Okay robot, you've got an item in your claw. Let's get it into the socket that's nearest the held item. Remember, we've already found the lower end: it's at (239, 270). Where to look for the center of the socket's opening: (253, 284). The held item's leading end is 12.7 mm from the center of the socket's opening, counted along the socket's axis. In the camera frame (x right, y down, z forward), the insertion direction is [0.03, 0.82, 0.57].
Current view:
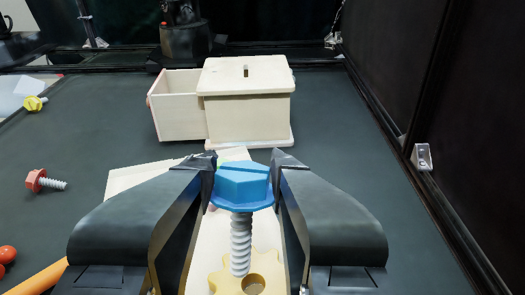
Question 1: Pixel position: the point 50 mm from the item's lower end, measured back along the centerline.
(242, 186)

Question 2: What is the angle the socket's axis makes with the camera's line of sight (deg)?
31°

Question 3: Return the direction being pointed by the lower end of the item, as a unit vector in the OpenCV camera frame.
[-0.05, 0.94, 0.33]

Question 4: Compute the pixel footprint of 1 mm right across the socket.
1.8

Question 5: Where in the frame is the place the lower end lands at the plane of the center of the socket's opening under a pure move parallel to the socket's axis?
(241, 284)

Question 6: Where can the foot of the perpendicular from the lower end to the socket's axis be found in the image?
(252, 270)

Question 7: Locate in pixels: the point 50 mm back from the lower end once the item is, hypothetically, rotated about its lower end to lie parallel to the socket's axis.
(232, 204)

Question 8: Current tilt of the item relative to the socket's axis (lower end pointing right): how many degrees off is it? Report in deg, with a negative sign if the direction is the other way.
-6

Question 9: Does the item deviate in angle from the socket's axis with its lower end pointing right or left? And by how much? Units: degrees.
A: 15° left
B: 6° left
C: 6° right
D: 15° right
B

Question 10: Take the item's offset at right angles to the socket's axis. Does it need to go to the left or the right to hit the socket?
right

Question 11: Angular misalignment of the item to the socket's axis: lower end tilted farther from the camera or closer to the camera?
Closer

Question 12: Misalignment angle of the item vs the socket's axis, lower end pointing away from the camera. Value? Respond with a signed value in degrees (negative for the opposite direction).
-15

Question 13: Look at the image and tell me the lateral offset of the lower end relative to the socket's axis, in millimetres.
6.7 mm
